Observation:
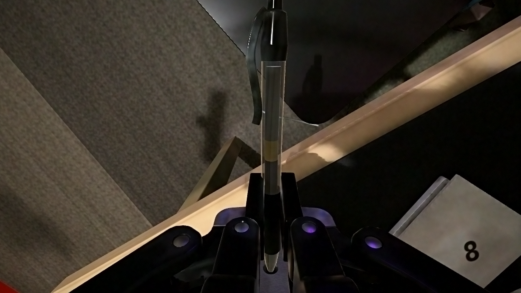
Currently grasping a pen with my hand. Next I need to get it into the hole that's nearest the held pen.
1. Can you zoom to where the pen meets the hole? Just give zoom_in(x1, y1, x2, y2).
zoom_in(210, 193, 310, 293)
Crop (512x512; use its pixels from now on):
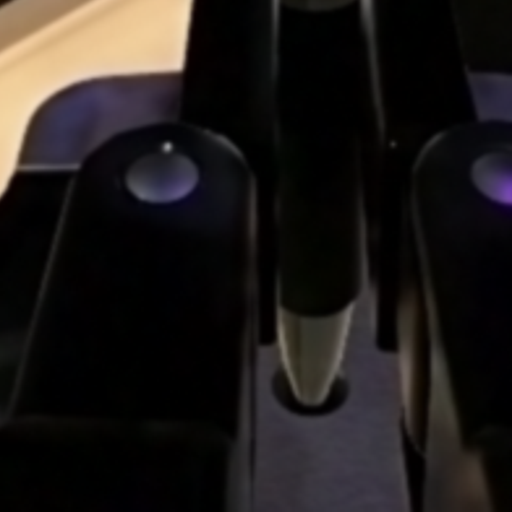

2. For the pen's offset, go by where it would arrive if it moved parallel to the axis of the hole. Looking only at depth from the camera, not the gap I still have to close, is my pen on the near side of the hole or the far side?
It's on the near side.

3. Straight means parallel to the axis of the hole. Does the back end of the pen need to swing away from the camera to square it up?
Yes

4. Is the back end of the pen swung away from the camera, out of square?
No

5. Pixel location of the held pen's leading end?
(311, 392)

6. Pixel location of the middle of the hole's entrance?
(310, 385)

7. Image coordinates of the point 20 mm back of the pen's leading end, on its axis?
(313, 259)

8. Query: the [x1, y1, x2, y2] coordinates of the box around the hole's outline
[271, 355, 349, 416]

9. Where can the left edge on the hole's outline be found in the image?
(271, 383)

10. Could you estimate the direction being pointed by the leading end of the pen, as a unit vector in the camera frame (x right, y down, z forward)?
[0.01, 0.93, 0.37]

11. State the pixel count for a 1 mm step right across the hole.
8.1

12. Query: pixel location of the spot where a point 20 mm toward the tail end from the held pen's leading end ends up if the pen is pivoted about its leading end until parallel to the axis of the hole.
(313, 245)

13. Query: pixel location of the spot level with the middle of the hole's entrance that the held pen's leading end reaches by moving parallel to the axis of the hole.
(310, 441)

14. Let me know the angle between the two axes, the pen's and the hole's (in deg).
6
